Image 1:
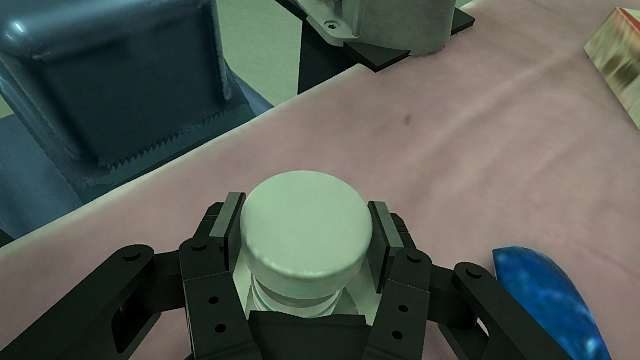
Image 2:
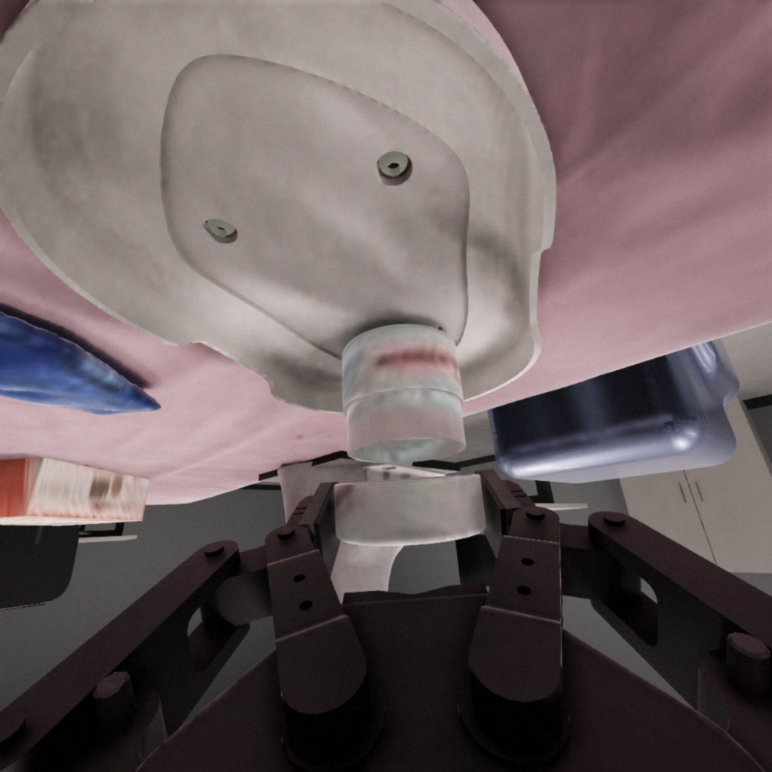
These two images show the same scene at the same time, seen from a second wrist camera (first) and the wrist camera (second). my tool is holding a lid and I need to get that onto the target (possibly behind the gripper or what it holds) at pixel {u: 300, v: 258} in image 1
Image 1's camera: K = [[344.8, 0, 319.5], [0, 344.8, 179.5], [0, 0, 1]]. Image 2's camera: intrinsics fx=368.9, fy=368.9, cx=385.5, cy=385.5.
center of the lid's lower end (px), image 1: (304, 241)
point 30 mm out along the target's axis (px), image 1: (305, 228)
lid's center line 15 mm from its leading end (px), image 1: (307, 221)
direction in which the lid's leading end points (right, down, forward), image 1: [-0.11, 0.69, 0.71]
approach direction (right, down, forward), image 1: [-0.11, 0.59, 0.80]
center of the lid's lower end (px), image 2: (406, 479)
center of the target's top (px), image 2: (406, 452)
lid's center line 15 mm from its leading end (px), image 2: (409, 520)
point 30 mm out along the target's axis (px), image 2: (413, 536)
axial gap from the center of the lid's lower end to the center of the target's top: 9.6 mm
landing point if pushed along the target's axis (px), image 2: (404, 454)
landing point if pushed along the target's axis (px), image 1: (302, 250)
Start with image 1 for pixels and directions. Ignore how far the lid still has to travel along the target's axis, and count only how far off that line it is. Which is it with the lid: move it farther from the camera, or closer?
Move it closer to the camera, 4.3 mm.
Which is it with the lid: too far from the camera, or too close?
Too far from the camera, 4.3 mm.
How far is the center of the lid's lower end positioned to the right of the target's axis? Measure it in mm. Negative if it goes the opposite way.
0.4
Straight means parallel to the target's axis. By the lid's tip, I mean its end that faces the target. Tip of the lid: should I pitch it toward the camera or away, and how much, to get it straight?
Away, 8.0°
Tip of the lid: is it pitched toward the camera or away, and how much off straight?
Toward, 8.0°
